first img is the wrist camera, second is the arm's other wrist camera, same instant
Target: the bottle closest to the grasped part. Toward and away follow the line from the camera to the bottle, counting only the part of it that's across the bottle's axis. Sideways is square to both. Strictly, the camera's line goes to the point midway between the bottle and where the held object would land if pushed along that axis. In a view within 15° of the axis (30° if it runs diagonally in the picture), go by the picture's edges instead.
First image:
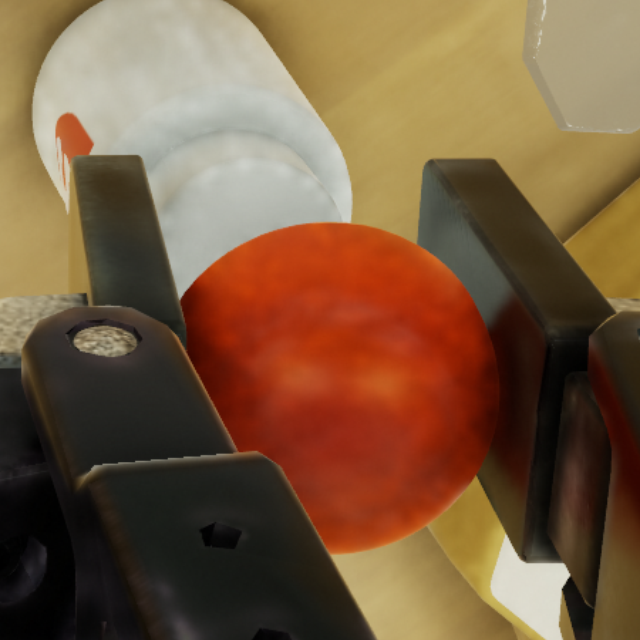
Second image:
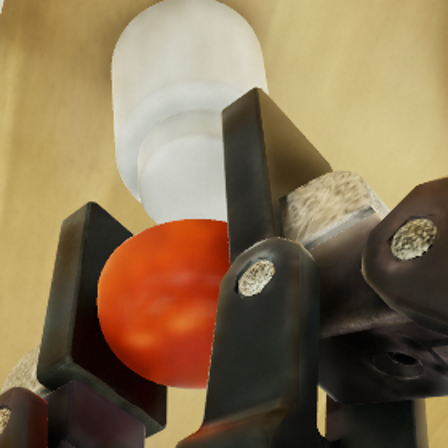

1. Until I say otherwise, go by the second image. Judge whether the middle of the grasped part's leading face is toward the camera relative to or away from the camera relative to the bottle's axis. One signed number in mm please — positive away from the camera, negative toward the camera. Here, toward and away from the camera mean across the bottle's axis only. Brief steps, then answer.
The second image: leading end at (196, 290), bottle at (198, 189)
The first image: leading end at (319, 370), bottle at (248, 256)
Let g be the gap along the axis, d the offset away from the second image's camera, and s the offset to the right in the second image
s ≈ -1.9 mm
In the second image it looks 15.1 mm out along the axis: 0.55 g + 0.83 d + 0.01 s = 15.1
In the first image it looks 0.2 mm across the axis (right is positive): -0.92 d + 0.4 s = 0.2
Solving: g = 29.1 mm, d = -1.0 mm
Answer: -1.0
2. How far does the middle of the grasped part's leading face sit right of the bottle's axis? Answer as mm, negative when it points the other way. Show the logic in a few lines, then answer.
Leading end at (196, 290), bottle at (198, 189)
Gap along the axis ≈ 29.0 mm
Pushed straight on, it lands at (187, 186)
Its miss has a component of 10.8 px left
Scale that way ≈ 5.56 px/mm
Offset = 10.8 / 5.56 = 1.9 mm
Answer: -1.9
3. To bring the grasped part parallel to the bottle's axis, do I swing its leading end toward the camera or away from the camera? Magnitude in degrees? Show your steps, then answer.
Leading end at (196, 290)
10 mm back along its center line: (197, 340)
If it were straight, that would be at (199, 336)
The difference has a component of 4.7 px away from the camera
At about 5.09 px/mm, that's 4.7 / 5.09 = 0.9 mm
Its tail end leans asin(0.9 / 10) = 5° that way, so its leading end points toward the camera
Answer: Away, 5°
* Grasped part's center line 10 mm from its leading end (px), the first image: (343, 432)
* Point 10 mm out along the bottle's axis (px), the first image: (272, 297)
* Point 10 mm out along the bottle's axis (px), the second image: (202, 222)
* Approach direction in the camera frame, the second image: [0.00, -0.61, 0.79]
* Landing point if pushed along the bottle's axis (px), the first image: (239, 240)
